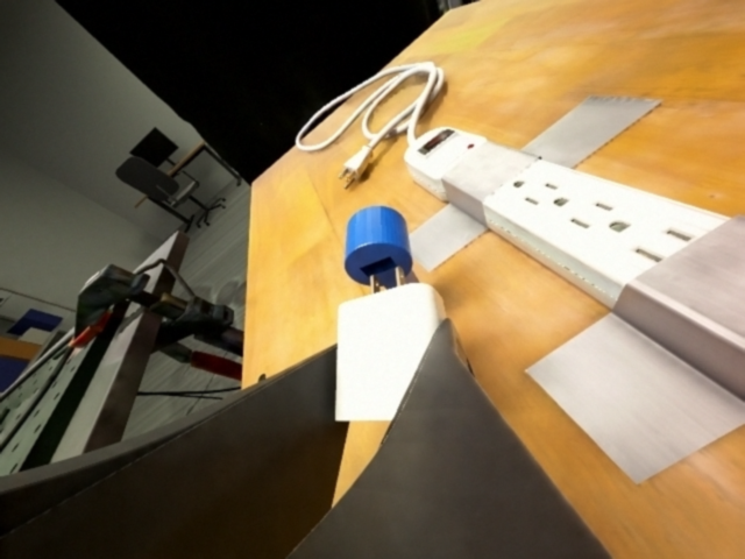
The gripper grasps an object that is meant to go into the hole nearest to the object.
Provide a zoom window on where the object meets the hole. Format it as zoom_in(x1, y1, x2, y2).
zoom_in(290, 200, 460, 370)
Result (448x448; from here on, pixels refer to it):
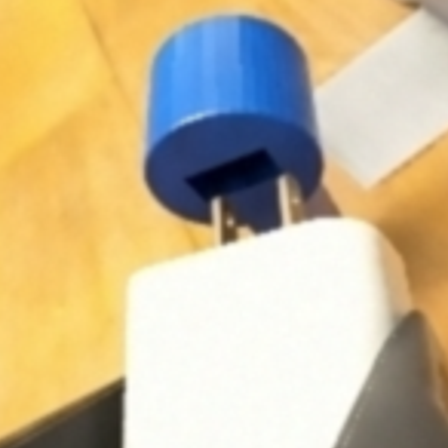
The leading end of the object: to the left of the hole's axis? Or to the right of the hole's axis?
Right
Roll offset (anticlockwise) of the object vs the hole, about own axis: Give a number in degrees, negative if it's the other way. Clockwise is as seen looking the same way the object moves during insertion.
1.8
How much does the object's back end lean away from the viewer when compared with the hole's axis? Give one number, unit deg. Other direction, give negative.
8.5
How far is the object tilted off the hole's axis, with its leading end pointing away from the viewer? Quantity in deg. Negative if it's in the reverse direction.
-8.5
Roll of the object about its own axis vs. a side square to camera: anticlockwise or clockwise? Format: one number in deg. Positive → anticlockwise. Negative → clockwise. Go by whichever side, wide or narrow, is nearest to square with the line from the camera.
25.5
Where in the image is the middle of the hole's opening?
[233, 176]
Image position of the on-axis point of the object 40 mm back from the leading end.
[275, 430]
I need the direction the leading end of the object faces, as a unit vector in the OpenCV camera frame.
[-0.04, -0.88, 0.48]
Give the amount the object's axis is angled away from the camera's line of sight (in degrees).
60.0°
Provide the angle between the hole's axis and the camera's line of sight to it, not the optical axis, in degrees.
50.2°
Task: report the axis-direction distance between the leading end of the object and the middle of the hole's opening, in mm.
3.3 mm
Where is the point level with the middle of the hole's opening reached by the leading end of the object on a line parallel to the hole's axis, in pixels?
[254, 174]
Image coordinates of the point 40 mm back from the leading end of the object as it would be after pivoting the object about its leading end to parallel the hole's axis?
[271, 420]
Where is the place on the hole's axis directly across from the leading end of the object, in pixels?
[234, 191]
